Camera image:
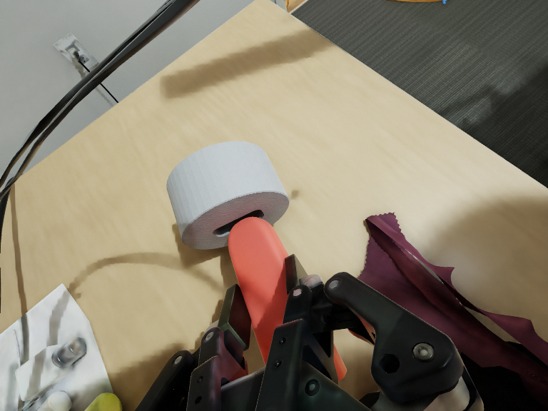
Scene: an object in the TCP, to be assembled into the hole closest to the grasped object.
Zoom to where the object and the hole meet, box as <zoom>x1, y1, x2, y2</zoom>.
<zoom>170, 190, 320, 340</zoom>
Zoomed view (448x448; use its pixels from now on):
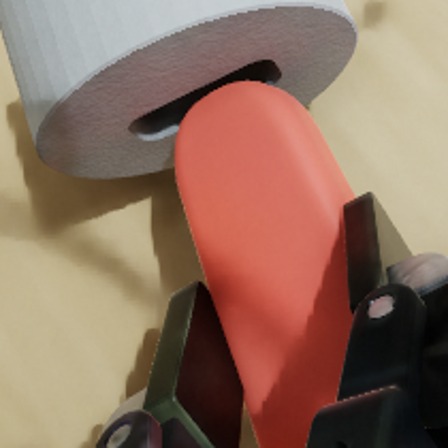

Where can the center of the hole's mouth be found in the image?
(206, 101)

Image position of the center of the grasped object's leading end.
(222, 96)

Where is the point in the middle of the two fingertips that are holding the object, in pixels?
(294, 274)

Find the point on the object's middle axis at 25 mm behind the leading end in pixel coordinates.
(261, 189)

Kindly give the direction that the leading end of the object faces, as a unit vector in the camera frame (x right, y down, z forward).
[-0.40, -0.84, 0.38]

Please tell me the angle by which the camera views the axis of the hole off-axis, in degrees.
68

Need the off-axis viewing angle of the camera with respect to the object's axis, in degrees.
69

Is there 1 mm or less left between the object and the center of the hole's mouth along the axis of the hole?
Yes

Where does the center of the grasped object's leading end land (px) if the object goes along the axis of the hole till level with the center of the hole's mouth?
(222, 95)

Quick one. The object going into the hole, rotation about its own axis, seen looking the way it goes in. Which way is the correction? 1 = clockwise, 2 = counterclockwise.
1

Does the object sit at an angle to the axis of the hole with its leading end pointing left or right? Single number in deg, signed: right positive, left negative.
0

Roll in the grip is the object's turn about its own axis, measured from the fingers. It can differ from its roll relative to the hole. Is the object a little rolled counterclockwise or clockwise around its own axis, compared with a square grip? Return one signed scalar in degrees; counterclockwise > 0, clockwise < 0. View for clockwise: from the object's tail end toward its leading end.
7

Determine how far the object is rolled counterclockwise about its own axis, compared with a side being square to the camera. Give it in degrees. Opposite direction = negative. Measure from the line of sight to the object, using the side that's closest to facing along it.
25

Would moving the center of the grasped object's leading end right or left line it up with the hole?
Left

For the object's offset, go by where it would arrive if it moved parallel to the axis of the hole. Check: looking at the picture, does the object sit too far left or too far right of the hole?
Too far right
